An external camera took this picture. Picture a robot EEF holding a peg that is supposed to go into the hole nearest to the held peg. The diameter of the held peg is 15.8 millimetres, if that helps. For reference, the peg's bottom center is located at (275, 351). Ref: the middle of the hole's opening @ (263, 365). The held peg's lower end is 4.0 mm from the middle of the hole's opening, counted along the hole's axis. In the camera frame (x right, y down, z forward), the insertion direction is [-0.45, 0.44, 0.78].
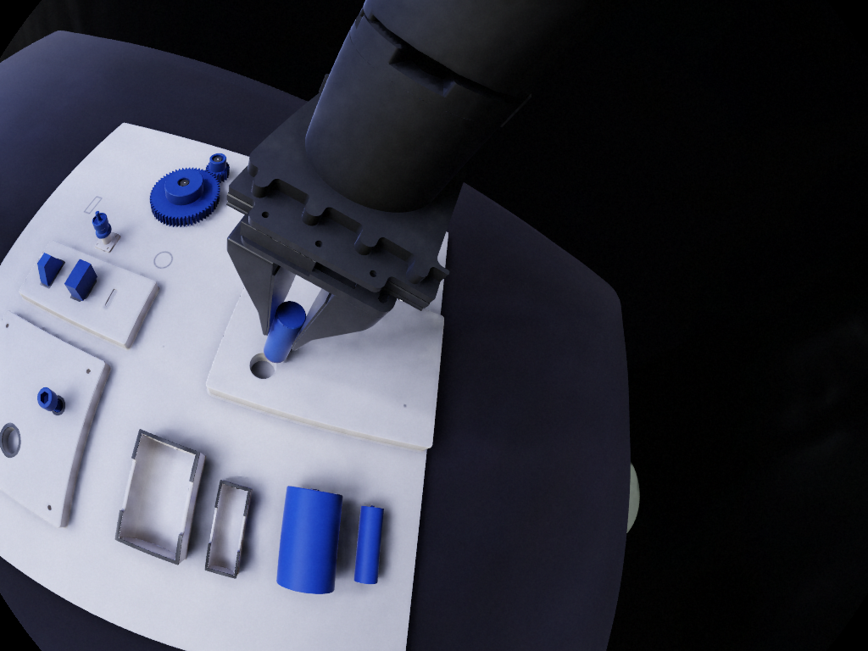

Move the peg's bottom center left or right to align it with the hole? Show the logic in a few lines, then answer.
Bottom at (275, 351), hole at (263, 365)
Gap along the axis ≈ 4.0 mm
Pushed straight in, it lands at (275, 353)
Its miss has a component of 11.2 px right
Scale that way ≈ 1.57 px/mm
Offset = 11.2 / 1.57 = 7.1 mm
Final answer: Left

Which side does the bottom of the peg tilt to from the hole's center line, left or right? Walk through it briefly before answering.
Bottom at (275, 351)
30 mm back along its center line: (284, 330)
If it were straight, that would be at (279, 330)
The difference has a component of 5.4 px right
At about 1.79 px/mm, that's 5.4 / 1.79 = 3.0 mm
Its back end leans asin(3.0 / 30) = 6° that way, so its bottom points left
Final answer: Left

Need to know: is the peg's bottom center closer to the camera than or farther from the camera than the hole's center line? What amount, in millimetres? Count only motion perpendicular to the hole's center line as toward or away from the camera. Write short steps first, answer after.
Bottom at (275, 351), hole at (263, 365)
Gap along the axis ≈ 4.0 mm
Pushed straight in, it lands at (275, 353)
Its miss has a component of 13.4 px farther from the camera
Scale that way ≈ 1.51 px/mm
Offset = 13.4 / 1.51 = 8.9 mm
Final answer: 8.9 mm farther
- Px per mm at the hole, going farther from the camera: 1.5
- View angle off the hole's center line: 20°
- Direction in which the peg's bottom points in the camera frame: [-0.53, 0.44, 0.72]
